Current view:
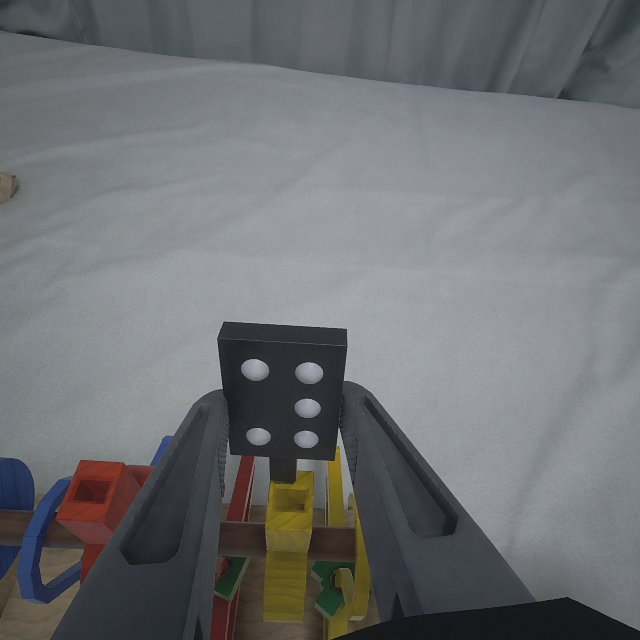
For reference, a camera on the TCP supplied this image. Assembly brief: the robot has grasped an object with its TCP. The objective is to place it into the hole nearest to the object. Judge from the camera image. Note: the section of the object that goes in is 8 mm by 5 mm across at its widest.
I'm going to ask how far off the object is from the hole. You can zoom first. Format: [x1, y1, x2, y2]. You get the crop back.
[230, 400, 350, 520]
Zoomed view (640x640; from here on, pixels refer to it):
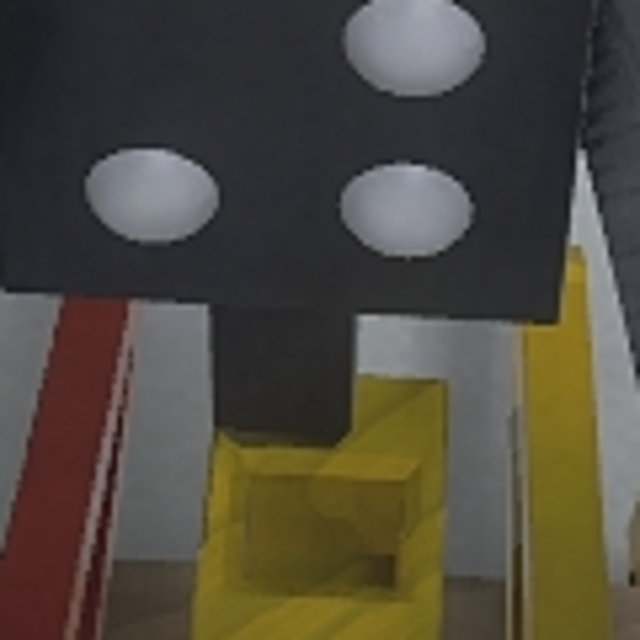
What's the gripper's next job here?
Swing the object's upper end 13.6 degrees towards the camera, pivoting on its lower end. Move the object 2.4 mm right and 4.8 mm towards the camera. Then slide it straight in.
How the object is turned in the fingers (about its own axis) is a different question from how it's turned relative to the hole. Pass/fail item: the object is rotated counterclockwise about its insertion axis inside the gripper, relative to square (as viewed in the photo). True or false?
False
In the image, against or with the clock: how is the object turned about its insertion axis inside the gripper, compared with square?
with the clock
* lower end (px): (286, 425)
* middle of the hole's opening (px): (323, 524)
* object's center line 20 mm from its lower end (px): (286, 198)
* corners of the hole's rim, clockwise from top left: (243, 457), (413, 467), (407, 592), (230, 583)
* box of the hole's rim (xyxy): [230, 457, 413, 592]
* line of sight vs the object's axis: 34.5 degrees
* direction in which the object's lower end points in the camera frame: [-0.05, 0.82, 0.57]
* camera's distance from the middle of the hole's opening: 14.1 cm
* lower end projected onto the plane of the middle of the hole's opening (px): (285, 441)
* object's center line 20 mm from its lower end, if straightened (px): (288, 278)
